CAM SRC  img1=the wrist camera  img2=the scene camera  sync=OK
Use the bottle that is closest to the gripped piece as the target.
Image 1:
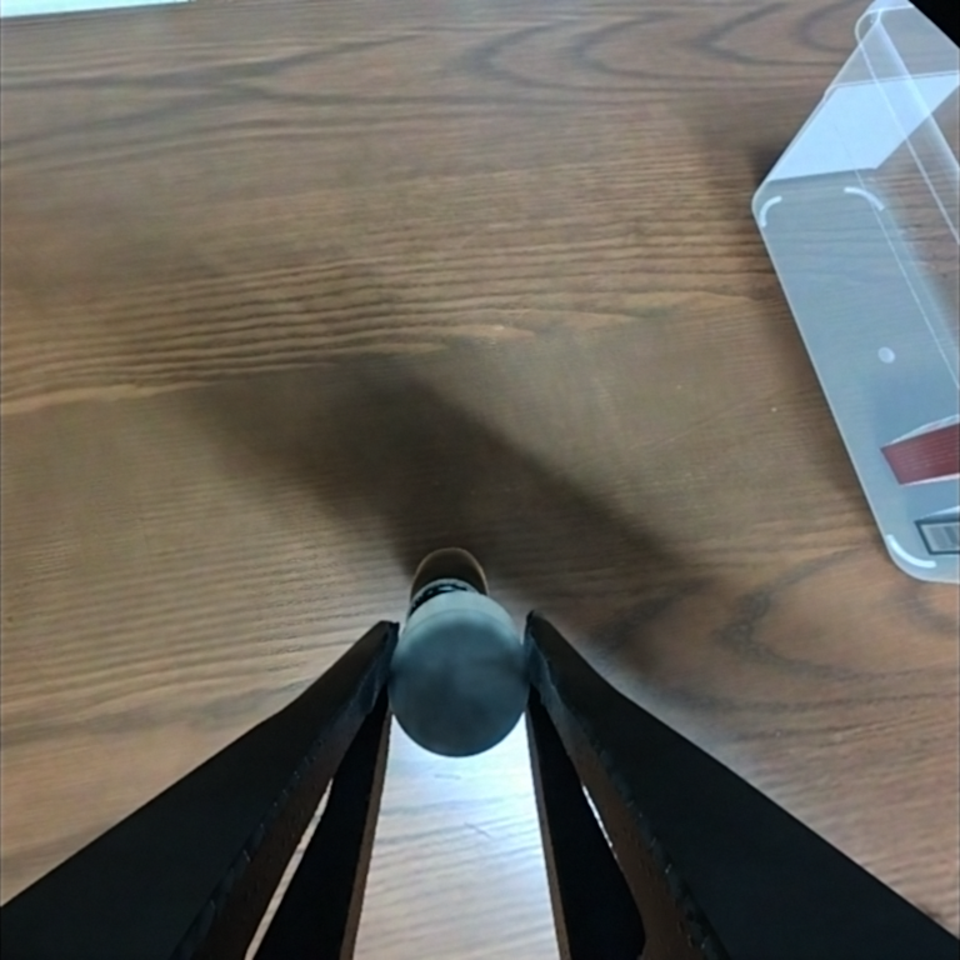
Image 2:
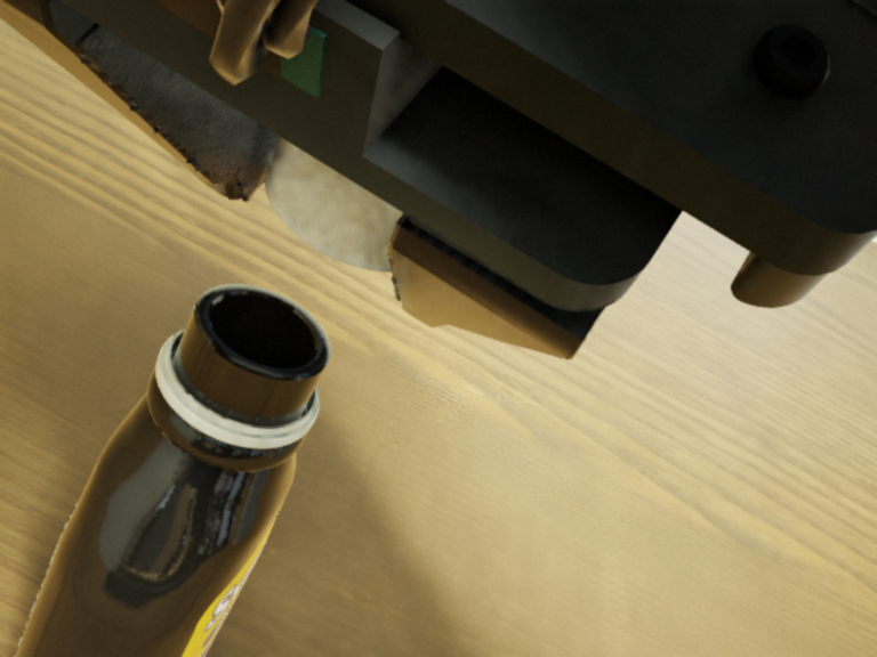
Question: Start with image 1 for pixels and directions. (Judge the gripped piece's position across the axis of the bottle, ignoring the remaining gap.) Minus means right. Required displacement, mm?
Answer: 5.3 mm
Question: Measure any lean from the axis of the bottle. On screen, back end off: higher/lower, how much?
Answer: Lower, 6.8°
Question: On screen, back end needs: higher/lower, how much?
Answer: Higher, 6.8°
